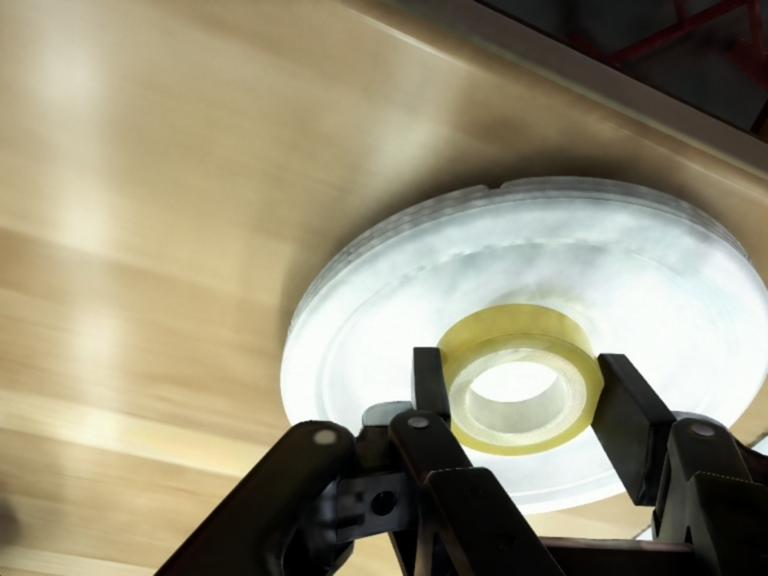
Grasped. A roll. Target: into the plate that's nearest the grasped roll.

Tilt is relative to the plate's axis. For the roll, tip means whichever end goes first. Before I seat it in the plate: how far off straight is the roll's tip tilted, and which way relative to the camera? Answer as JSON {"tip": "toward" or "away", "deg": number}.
{"tip": "away", "deg": 8}

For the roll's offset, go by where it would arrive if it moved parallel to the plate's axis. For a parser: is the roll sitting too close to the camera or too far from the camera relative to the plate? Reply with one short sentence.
It is too close to the camera.
